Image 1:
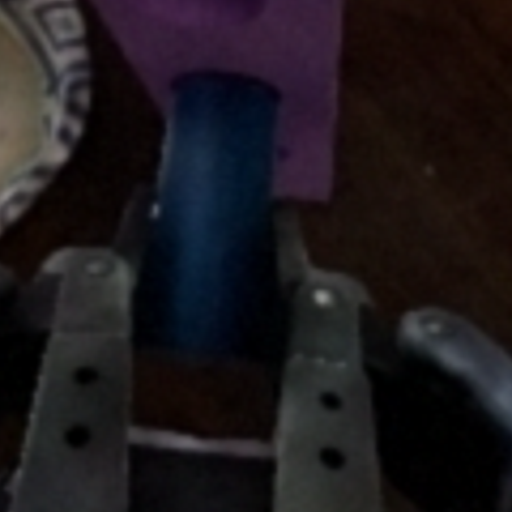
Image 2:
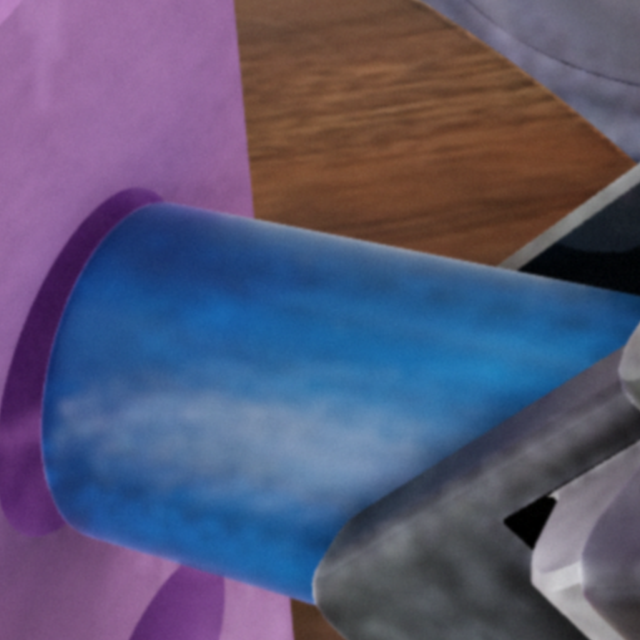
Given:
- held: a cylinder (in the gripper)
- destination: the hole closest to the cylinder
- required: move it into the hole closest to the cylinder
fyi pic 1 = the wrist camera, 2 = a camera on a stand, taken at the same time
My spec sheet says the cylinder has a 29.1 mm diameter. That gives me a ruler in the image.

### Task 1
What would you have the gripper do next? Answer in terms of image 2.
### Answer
Tilt the cylinder's back end 4.8° down in the image and 4.4° away from the camera, pivoting on its leading end. Then push it straight in.
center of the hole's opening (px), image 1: (225, 92)
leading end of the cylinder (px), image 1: (226, 102)
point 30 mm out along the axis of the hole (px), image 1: (210, 205)
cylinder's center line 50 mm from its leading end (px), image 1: (201, 306)
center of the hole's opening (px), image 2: (92, 363)
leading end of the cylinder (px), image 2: (125, 367)
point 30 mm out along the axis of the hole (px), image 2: (422, 481)
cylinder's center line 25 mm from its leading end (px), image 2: (402, 437)
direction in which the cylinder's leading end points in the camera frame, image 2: [-0.84, -0.21, 0.50]
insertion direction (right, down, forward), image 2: [-0.85, -0.30, 0.43]
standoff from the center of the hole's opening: 3.0 mm
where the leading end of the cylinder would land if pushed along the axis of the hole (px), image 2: (94, 357)
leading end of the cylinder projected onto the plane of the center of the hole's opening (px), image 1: (227, 92)
